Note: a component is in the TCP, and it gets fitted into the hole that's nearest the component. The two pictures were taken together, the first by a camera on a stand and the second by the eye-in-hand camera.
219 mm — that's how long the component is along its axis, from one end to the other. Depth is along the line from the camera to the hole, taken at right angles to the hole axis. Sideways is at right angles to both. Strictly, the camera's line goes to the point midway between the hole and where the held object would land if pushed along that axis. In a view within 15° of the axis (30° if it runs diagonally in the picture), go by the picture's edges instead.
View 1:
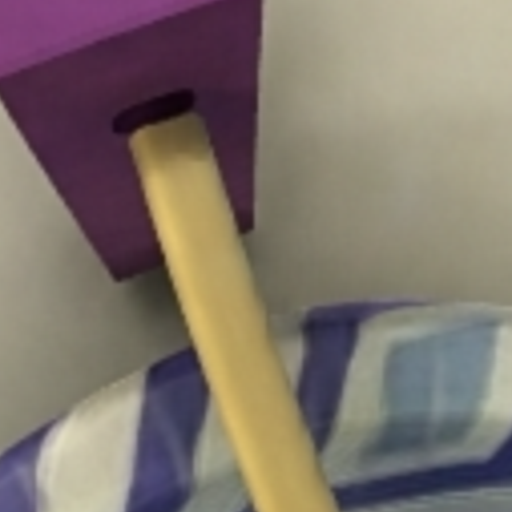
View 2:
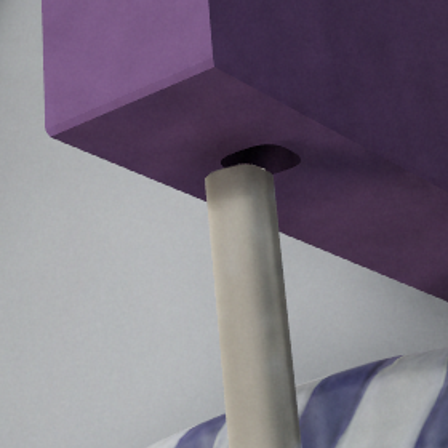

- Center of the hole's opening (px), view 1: (154, 112)
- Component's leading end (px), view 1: (164, 127)
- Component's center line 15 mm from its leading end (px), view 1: (236, 346)
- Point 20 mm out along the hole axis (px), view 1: (252, 386)
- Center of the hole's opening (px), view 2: (261, 161)
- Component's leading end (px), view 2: (238, 174)
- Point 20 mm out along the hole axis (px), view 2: (281, 390)
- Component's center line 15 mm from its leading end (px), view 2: (256, 352)
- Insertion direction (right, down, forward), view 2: [-0.08, -0.93, 0.36]
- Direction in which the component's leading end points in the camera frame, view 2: [-0.10, -0.95, 0.30]
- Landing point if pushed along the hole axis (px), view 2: (236, 147)
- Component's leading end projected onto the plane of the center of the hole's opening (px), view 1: (154, 94)
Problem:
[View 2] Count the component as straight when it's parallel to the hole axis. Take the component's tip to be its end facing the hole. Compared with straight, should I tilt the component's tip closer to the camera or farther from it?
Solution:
Farther from the camera.
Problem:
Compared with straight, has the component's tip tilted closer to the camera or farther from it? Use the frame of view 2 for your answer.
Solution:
Closer to the camera.
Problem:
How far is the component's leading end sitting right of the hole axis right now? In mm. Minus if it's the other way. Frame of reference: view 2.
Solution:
-1.9
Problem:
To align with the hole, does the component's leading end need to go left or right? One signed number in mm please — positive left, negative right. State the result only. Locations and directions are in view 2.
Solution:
-1.9
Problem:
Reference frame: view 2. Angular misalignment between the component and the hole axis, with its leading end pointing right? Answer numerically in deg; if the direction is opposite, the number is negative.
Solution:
-1
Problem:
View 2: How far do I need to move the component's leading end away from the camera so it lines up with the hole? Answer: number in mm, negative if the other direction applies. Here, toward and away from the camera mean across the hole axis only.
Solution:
+3.3
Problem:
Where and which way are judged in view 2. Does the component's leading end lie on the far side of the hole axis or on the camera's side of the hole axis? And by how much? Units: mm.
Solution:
Camera's side, 3.3 mm
